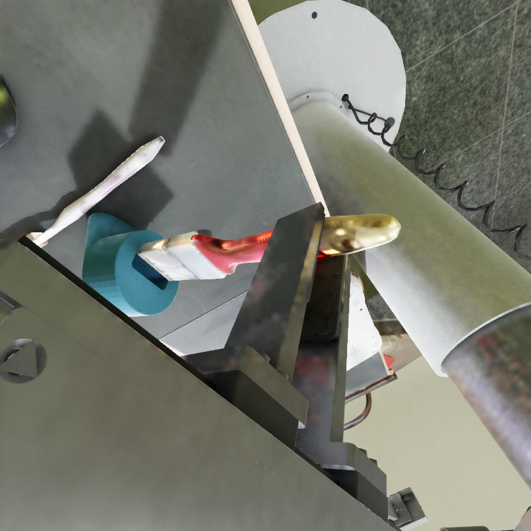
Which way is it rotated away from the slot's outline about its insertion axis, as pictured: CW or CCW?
CW
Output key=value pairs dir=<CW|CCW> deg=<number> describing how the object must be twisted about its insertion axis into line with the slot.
dir=CCW deg=8
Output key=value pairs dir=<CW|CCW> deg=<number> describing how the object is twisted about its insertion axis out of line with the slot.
dir=CW deg=8
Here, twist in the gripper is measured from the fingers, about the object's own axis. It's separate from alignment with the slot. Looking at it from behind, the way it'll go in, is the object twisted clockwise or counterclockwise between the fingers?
counterclockwise
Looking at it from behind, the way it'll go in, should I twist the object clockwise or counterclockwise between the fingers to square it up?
clockwise
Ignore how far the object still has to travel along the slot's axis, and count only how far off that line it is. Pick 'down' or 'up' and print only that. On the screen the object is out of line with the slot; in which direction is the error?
up
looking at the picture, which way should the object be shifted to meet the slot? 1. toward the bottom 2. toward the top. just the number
1
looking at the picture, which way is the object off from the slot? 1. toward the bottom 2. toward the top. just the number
2
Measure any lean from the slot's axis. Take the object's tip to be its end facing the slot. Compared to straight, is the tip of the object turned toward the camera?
No
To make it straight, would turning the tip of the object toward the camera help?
Yes
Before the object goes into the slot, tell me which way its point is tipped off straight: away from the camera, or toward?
Away
